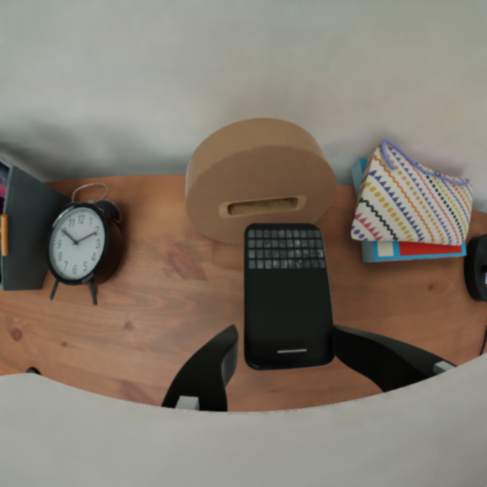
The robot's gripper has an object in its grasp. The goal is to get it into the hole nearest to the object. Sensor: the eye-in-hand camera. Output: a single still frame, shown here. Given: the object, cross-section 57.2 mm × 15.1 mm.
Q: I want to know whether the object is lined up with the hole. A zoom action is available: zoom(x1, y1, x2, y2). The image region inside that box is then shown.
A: zoom(160, 110, 430, 380)
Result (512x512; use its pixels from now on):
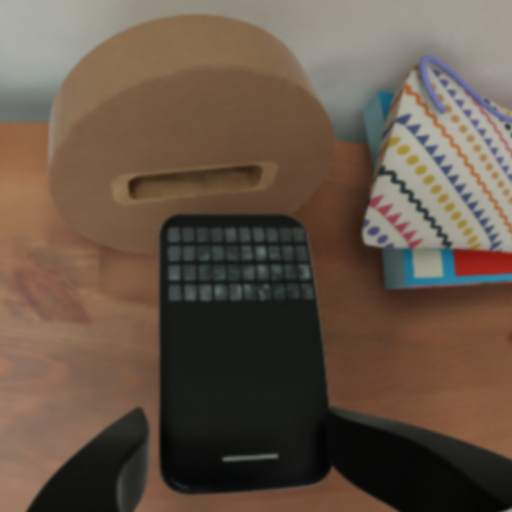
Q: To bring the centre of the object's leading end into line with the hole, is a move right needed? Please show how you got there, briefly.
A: Leading end at [232, 219], hole at [196, 182]
Gap along the axis ≈ 25.8 mm
Pushed straight in, it lands at [218, 169]
Its miss has a component of 24.9 px right
Scale that way ≈ 2.33 px/mm
Offset = 24.9 / 2.33 = 10.7 mm
Answer: no
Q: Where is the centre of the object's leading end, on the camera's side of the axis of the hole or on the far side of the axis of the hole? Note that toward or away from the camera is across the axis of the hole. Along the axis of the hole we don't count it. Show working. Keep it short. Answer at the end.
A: Leading end at [232, 219], hole at [196, 182]
Gap along the axis ≈ 25.8 mm
Pushed straight in, it lands at [218, 169]
Its miss has a component of 7.7 px towards the camera
Scale that way ≈ 1.42 px/mm
Offset = 7.7 / 1.42 = 5.4 mm
Answer: camera's side
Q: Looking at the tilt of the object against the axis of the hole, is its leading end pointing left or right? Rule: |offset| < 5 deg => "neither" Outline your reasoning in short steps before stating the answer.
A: Leading end at [232, 219]
50 mm back along its center line: [241, 345]
If it were straight, that would be at [261, 341]
The difference has a component of 19.8 px left
At about 2.88 px/mm, that's 19.8 / 2.88 = 6.9 mm
Its rear end leans asin(6.9 / 50) = 8° that way, so its leading end points right
Answer: right
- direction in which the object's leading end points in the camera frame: [0.00, -0.89, 0.45]
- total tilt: 8 deg
